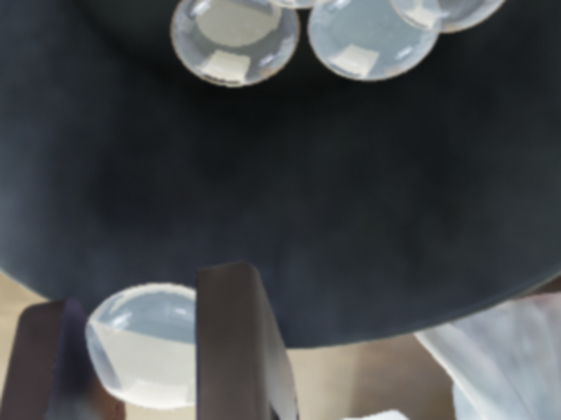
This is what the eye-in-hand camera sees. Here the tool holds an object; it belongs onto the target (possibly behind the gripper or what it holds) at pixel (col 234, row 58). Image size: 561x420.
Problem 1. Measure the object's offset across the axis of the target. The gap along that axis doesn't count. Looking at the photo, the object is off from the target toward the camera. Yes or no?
No
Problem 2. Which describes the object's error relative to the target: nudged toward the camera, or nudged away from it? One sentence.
It's nudged away from the camera.
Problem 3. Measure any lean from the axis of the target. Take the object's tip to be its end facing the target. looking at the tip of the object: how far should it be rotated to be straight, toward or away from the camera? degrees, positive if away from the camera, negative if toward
-12°
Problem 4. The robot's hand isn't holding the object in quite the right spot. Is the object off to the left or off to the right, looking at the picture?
It's off to the left.
